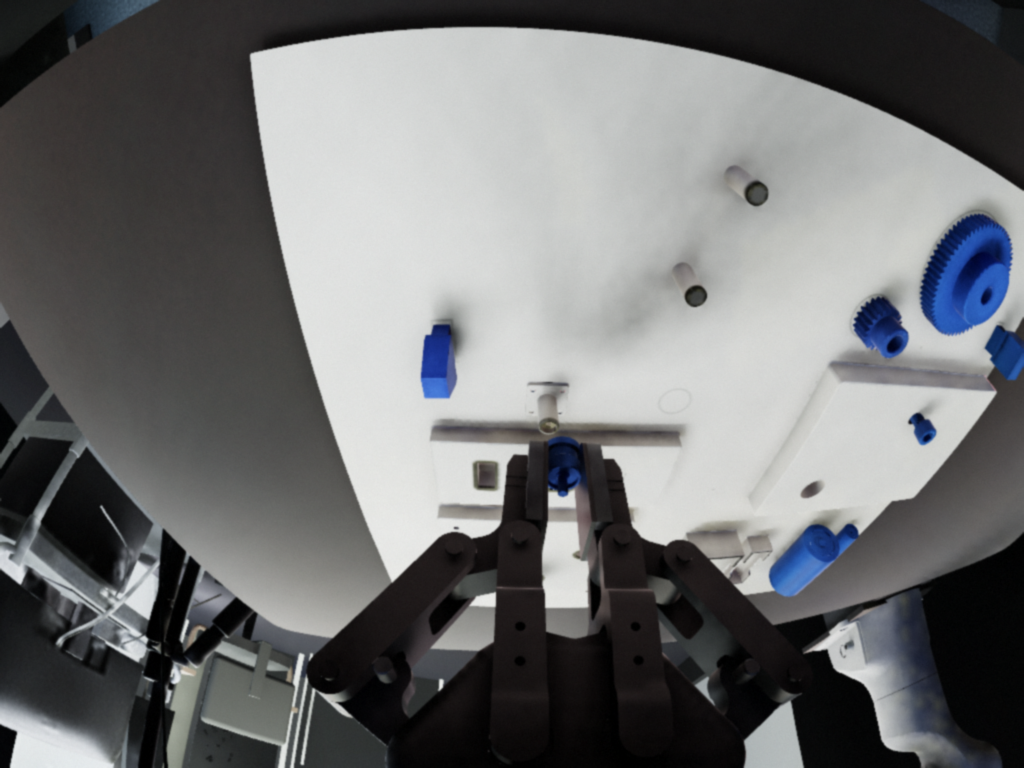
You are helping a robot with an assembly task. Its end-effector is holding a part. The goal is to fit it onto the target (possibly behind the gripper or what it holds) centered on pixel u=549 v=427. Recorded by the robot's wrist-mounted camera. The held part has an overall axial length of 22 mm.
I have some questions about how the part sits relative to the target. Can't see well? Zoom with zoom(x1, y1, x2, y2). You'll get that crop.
zoom(490, 410, 620, 540)
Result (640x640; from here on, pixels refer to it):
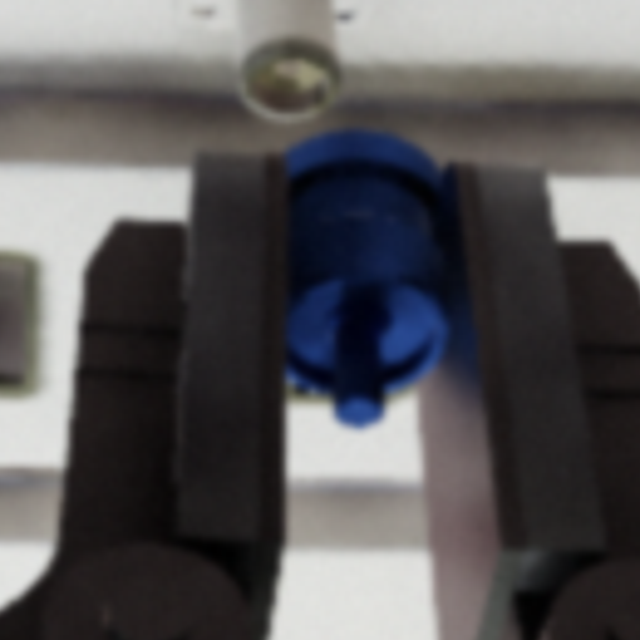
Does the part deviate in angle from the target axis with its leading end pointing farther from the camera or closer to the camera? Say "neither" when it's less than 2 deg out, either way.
farther
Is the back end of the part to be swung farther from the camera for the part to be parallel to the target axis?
yes
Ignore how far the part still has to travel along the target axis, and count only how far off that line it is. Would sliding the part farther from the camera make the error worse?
No
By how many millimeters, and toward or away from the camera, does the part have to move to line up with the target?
3.1 mm away from the camera.
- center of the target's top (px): (291, 87)
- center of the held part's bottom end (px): (353, 191)
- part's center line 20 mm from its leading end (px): (361, 392)
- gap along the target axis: 14.0 mm
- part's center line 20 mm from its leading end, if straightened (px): (370, 409)
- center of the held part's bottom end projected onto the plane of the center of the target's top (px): (343, 57)
